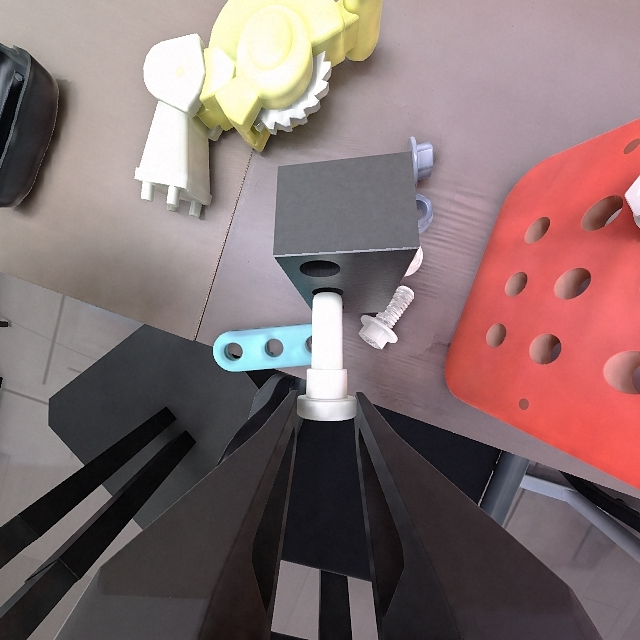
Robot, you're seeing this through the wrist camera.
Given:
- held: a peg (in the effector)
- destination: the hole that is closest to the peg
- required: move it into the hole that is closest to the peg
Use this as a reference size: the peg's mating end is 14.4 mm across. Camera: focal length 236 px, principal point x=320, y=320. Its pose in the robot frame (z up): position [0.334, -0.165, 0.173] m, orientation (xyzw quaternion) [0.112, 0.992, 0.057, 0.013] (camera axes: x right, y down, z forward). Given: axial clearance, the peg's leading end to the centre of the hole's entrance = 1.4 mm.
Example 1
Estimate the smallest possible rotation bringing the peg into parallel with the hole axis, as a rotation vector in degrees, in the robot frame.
[1, 0, 0]

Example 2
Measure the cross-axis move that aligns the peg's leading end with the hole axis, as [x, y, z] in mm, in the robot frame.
[-0.1, 0.1, -0.3]
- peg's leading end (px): x=327, y=295
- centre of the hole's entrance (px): x=327, y=292
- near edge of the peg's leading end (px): x=327, y=290
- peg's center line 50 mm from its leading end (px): x=326, y=401
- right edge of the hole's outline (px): x=343, y=292
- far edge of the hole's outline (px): x=327, y=297
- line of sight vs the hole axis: 71 degrees
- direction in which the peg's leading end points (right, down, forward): [0.01, -0.98, 0.19]
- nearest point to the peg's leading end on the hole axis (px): x=327, y=295
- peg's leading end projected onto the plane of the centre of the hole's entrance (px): x=327, y=292
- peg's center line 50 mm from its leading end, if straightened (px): x=327, y=401
